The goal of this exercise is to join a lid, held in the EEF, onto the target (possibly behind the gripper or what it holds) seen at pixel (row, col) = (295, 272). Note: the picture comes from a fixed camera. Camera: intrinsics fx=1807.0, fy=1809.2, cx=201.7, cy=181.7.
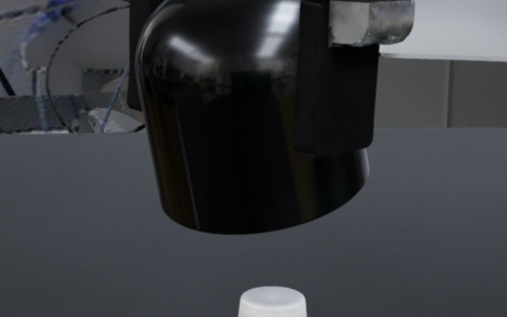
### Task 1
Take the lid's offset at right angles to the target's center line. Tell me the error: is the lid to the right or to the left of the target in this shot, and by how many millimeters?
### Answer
To the left, 2.8 millimeters

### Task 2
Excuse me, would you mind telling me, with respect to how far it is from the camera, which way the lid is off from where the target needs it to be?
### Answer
Too far from the camera

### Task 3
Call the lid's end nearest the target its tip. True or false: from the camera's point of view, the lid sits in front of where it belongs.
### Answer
False

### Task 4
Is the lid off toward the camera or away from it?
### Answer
away

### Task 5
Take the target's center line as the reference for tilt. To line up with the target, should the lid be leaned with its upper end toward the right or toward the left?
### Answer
Its upper end should be leaned toward the right.

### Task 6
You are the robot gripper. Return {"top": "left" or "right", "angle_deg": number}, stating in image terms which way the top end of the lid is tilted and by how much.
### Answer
{"top": "left", "angle_deg": 10}

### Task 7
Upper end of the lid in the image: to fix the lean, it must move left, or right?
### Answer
right

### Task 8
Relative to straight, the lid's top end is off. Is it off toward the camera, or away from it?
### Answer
toward

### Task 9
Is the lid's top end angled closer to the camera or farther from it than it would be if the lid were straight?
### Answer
It's angled closer to the camera.

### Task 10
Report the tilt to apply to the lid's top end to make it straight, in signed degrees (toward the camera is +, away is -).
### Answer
-11°
